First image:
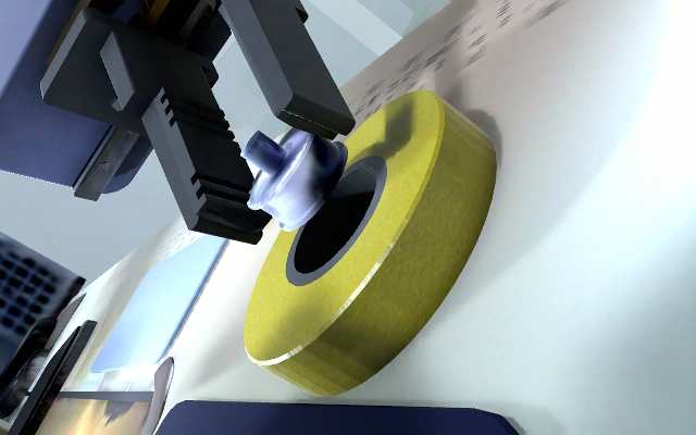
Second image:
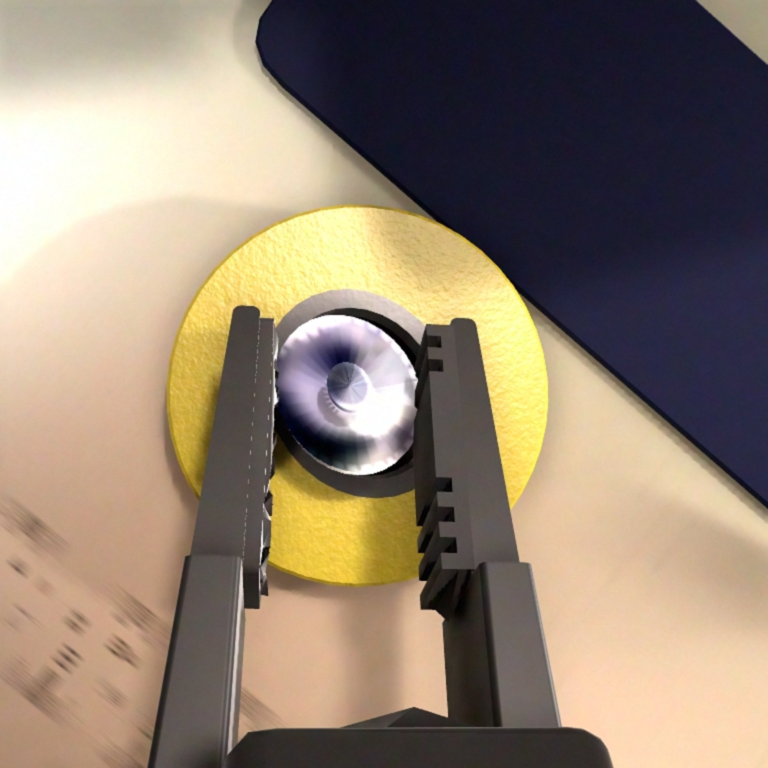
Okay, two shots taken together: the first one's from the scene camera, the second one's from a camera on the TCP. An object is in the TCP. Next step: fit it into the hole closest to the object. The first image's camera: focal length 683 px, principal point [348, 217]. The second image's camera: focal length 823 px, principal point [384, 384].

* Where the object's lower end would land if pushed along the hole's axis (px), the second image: [345, 402]
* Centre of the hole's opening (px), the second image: [362, 393]
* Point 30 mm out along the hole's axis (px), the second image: [379, 383]
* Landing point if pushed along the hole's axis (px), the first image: [341, 206]
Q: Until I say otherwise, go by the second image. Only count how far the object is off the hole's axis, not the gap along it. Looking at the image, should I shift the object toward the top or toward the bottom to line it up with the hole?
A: Shift it toward the top of the image.
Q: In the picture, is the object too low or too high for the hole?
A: It's too low in the picture.
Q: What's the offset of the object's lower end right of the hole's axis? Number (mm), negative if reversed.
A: -3
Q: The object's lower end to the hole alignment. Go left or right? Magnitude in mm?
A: Right, 3 mm
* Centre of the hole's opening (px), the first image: [333, 219]
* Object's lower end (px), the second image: [348, 401]
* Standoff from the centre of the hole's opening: 7 mm
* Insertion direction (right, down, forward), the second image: [-0.10, 0.05, 0.99]
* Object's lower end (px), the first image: [313, 187]
